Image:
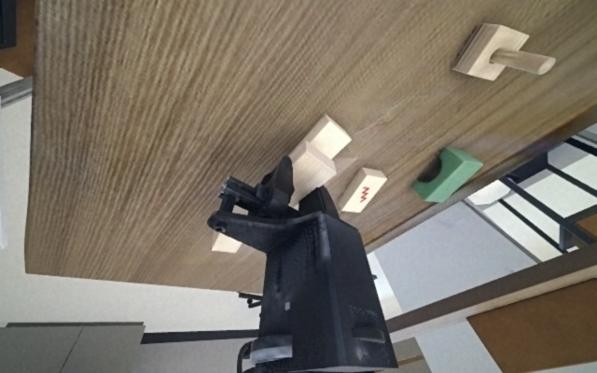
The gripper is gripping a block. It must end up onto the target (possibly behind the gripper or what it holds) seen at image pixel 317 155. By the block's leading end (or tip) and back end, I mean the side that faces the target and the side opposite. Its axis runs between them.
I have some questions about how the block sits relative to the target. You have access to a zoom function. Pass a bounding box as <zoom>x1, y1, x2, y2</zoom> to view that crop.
<zoom>200, 30, 400, 230</zoom>
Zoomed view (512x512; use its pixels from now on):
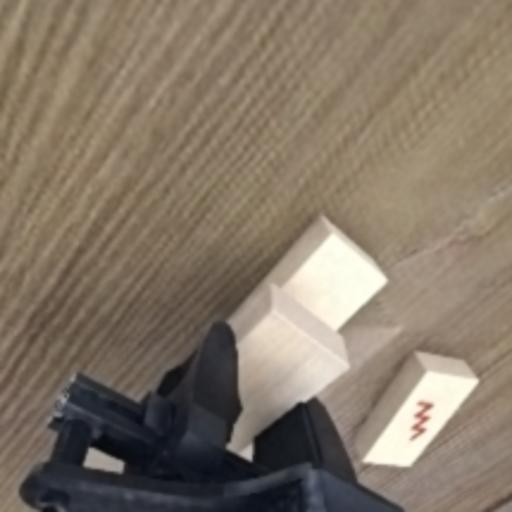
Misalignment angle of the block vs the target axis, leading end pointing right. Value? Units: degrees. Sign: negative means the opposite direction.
+9.2
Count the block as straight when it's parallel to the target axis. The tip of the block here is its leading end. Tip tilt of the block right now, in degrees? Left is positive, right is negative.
-9.2°
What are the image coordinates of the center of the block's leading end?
[243, 369]
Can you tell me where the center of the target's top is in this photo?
[300, 321]
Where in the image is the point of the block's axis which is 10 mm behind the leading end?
[243, 390]
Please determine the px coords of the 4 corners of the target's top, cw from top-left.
[332, 231], [390, 280], [274, 391], [215, 359]
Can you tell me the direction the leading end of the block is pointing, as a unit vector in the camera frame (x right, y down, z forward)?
[-0.01, -0.70, 0.71]
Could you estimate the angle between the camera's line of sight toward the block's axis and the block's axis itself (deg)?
41.0°
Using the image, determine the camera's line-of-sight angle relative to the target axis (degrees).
38.2°
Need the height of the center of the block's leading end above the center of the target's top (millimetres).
21 mm
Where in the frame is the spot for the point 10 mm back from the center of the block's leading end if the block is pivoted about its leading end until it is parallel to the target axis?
[249, 390]
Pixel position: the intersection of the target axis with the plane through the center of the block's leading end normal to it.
[315, 358]
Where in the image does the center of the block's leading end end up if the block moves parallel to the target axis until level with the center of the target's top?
[234, 331]
